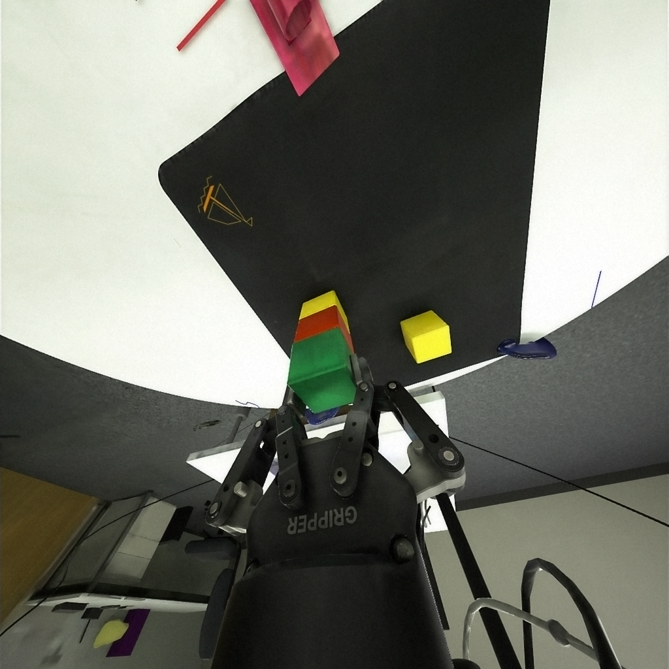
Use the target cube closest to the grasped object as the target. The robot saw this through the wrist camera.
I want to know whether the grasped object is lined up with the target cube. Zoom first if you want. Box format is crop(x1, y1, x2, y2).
crop(260, 300, 380, 420)
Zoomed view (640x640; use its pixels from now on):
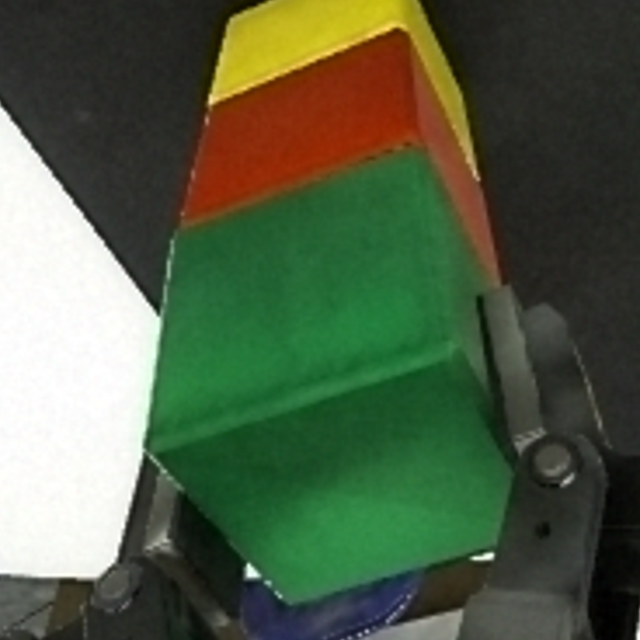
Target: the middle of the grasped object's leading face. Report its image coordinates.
[347, 274]
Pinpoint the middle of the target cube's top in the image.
[348, 276]
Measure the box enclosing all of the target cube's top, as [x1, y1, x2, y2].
[177, 133, 506, 397]
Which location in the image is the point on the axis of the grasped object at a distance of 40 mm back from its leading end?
[356, 443]
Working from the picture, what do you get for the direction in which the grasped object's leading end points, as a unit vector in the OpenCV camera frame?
[-0.07, -0.61, 0.79]
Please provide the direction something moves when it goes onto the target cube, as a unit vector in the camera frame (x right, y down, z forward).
[-0.04, -0.53, 0.84]
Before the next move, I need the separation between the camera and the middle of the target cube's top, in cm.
20.3 cm
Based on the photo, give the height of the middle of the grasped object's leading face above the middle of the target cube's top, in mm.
3 mm
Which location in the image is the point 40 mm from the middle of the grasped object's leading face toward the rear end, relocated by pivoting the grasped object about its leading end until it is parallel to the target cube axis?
[347, 427]
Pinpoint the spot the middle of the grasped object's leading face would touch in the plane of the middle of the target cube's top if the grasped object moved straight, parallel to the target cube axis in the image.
[347, 264]
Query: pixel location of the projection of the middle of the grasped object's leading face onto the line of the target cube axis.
[348, 286]
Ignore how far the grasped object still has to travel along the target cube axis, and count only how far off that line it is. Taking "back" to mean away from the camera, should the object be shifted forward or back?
back
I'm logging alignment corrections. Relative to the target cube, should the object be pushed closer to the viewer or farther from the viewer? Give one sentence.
It should be pushed farther from the viewer.
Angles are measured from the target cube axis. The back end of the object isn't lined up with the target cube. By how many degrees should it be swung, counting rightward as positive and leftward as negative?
-2°
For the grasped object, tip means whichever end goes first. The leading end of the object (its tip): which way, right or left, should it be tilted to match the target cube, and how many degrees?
Right, 2°
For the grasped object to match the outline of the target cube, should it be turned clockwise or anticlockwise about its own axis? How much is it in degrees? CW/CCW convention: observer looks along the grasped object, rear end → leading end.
Anticlockwise, 1°
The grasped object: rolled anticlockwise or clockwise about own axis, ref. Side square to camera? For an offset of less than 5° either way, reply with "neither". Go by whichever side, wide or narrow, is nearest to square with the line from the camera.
Anticlockwise
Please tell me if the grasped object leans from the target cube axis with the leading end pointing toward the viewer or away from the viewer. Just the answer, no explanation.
Toward
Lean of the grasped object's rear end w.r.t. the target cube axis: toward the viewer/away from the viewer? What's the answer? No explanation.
Away
